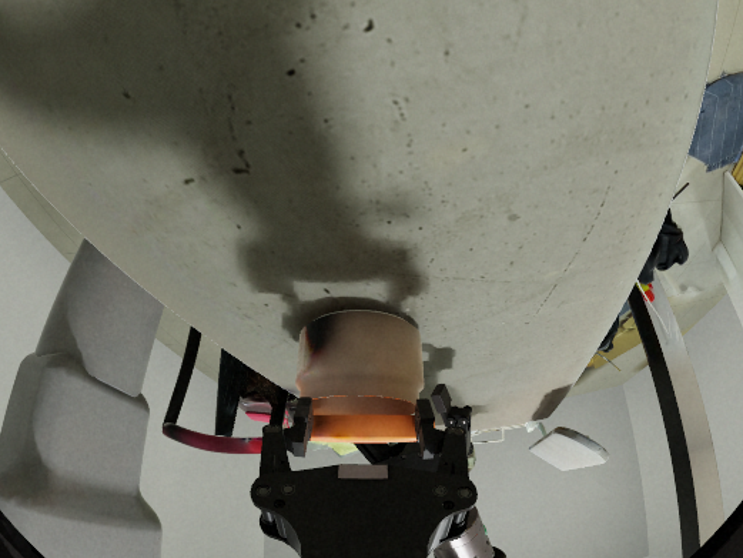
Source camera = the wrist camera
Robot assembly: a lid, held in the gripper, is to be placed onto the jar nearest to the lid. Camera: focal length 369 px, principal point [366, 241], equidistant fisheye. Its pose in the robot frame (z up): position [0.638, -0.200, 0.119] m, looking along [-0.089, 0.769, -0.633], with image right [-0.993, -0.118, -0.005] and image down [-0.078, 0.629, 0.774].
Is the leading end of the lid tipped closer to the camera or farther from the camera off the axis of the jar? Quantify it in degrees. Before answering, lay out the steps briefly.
If it were straight, the lid would be seen about 79° from end-on
It's seen about 86° from end-on
Its back end leans 86 - 79 = 7° farther from the camera, so its leading end points closer to the camera
Answer: closer, 7°

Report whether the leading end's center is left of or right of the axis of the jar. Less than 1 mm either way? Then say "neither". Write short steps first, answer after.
Leading end at [365, 420], jar at [359, 410]
Gap along the axis ≈ 10.2 mm
Pushed straight on, it lands at [365, 406]
Its miss has a component of 5.9 px right
Scale that way ≈ 1.48 px/mm
Offset = 5.9 / 1.48 = 4.0 mm
Answer: right

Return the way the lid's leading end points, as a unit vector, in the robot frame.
[0.02, -0.12, -0.99]

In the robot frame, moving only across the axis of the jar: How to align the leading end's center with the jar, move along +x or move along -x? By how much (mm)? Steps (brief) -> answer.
Move right ≈ -4.0 mm, along [-0.99, -0.11, 0.00]
Move farther from the camera ≈ 13.1 mm, along [-0.11, 0.99, 0.00]
x: -4.0 × -0.99 + 13.1 × -0.11 = 2.5 mm
Answer: +x, 2.5 mm
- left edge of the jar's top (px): [299, 408]
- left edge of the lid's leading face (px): [296, 418]
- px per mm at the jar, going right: 1.4
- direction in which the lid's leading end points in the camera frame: [0.00, -0.84, 0.54]
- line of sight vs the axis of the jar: 77°
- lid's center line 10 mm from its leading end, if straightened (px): [365, 435]
